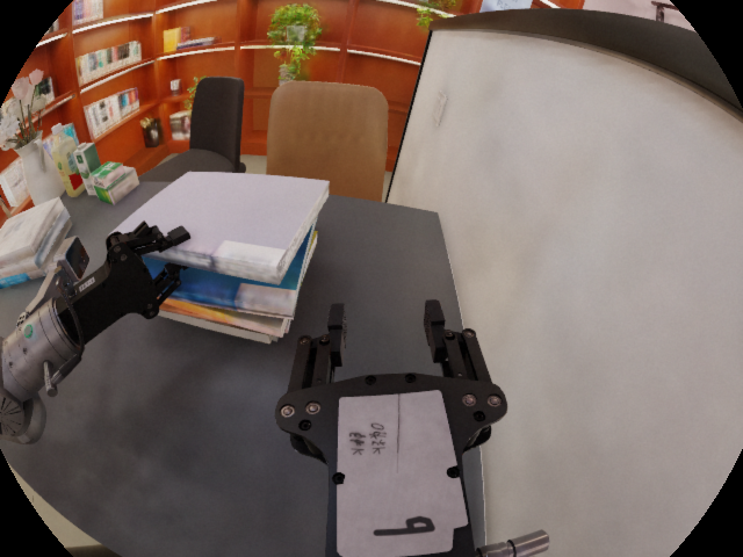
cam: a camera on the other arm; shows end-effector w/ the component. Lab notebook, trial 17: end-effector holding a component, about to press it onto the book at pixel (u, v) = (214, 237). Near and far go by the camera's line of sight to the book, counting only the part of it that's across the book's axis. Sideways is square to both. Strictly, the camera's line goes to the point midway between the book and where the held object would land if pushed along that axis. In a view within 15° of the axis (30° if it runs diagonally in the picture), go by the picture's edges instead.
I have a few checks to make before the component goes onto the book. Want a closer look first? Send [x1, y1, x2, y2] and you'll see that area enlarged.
[50, 0, 480, 430]
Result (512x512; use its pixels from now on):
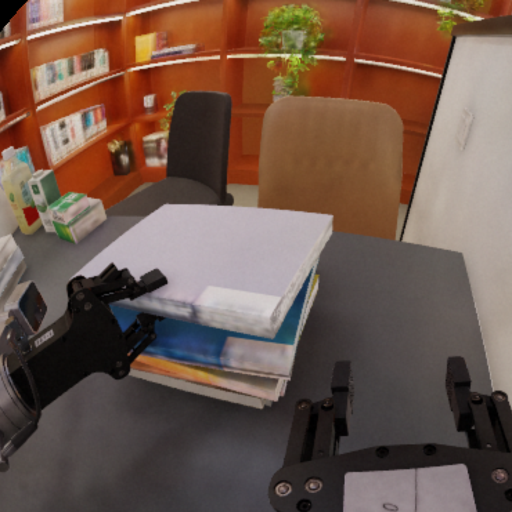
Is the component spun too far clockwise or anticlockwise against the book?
clockwise
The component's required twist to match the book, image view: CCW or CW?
CCW
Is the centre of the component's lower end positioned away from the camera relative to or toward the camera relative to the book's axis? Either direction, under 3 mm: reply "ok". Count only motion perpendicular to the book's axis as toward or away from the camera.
Away
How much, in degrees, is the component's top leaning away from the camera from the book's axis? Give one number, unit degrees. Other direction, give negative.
7.2
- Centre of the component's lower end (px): x=201, y=260
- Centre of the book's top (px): x=195, y=281
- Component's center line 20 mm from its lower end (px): x=198, y=242
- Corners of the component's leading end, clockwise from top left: x=76, y=298, x=168, y=218, x=332, y=232, x=273, y=340
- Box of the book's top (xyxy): [72, 230, 320, 368]
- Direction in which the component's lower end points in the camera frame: [-0.11, 0.73, 0.68]
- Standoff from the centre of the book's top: 17.5 mm
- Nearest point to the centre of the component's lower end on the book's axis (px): x=191, y=268
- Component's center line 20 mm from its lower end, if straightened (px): x=198, y=243
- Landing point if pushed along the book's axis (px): x=205, y=273
